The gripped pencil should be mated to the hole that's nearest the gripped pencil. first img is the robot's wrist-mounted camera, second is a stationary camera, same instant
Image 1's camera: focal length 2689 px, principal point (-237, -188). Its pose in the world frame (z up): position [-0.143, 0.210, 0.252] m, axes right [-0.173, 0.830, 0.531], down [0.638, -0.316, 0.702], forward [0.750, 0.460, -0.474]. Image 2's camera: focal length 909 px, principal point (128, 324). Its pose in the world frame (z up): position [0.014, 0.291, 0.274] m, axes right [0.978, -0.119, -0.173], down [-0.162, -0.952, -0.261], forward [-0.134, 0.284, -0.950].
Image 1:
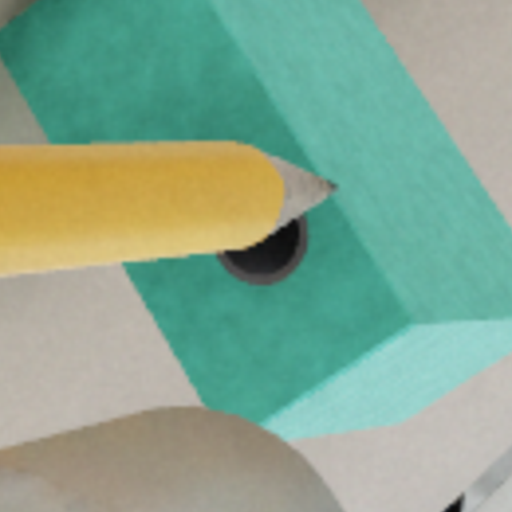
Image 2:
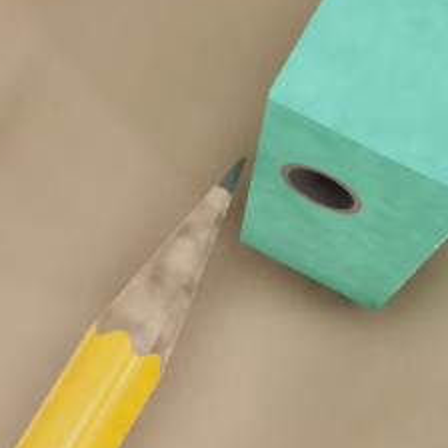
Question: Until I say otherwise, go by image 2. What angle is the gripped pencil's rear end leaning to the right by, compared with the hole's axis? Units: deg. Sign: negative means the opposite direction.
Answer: -1
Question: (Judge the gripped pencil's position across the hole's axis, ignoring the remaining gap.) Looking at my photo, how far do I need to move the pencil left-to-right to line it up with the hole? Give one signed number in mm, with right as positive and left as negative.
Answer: +7.2 mm
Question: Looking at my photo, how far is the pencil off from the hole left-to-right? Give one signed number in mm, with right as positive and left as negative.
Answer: -7.2 mm
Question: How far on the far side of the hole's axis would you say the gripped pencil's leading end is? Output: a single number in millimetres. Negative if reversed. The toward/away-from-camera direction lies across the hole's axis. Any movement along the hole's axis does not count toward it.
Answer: 0.0
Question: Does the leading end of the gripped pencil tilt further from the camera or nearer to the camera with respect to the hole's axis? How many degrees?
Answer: Further, 3°
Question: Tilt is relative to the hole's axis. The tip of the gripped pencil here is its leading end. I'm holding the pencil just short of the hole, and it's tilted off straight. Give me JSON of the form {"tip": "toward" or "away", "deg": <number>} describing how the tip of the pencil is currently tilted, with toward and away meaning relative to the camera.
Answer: {"tip": "away", "deg": 3}
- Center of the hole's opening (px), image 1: (259, 232)
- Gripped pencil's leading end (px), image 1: (334, 187)
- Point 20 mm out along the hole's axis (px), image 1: (141, 231)
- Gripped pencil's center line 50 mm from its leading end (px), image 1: (40, 207)
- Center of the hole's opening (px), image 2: (320, 189)
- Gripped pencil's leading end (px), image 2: (243, 157)
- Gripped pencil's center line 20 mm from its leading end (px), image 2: (126, 349)
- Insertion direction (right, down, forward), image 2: [0.50, -0.86, 0.14]
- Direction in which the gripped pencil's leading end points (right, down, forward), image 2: [0.51, -0.84, 0.20]
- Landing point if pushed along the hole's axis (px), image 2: (248, 149)
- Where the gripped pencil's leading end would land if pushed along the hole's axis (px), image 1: (339, 188)
